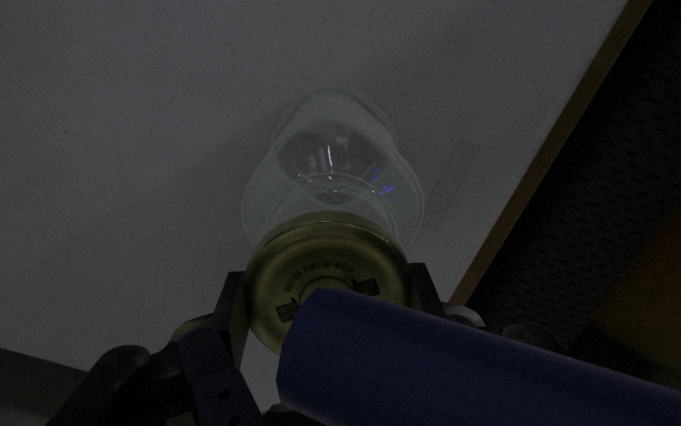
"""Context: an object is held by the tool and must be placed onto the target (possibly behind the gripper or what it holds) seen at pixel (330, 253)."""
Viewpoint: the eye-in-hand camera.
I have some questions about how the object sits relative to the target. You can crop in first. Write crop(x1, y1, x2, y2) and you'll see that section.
crop(190, 160, 440, 410)
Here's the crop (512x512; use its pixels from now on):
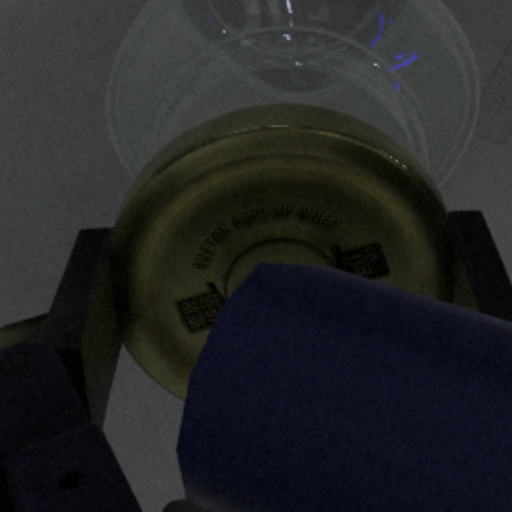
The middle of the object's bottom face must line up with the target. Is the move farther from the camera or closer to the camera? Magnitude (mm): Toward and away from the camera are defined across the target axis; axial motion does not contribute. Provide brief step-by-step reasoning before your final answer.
Leading end at [283, 257], target at [287, 192]
Gap along the axis ≈ 8.8 mm
Pushed straight on, it lands at [284, 232]
Its miss has a component of 40.6 px farther from the camera
Scale that way ≈ 4.3 px/mm
Offset = 40.6 / 4.3 = 9.4 mm
So: closer, 9.4 mm
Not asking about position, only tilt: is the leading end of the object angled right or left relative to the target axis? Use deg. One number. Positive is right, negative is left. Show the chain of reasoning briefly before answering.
Leading end at [283, 257]
10 mm back along its center line: [283, 286]
If it were straight, that would be at [282, 287]
The difference has a component of 0.9 px right
At about 5.43 px/mm, that's 0.9 / 5.43 = 0.2 mm
Its tail end leans asin(0.2 / 10) = 1° that way, so its leading end points left
So: -1
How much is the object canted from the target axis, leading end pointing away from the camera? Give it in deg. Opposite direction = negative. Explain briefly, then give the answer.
If it were straight, the object would be seen about 34° from end-on
It's seen about 32° from end-on
Its tail end leans 34 - 32 = 2° closer to the camera, so its leading end points farther from the camera
So: +2
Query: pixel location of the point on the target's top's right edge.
[431, 194]
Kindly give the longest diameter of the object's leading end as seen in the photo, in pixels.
338 px
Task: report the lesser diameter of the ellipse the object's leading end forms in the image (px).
289 px
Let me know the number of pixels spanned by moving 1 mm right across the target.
5.0
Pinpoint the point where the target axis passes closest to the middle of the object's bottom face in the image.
[287, 215]
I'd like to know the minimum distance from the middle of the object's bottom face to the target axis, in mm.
9.5 mm
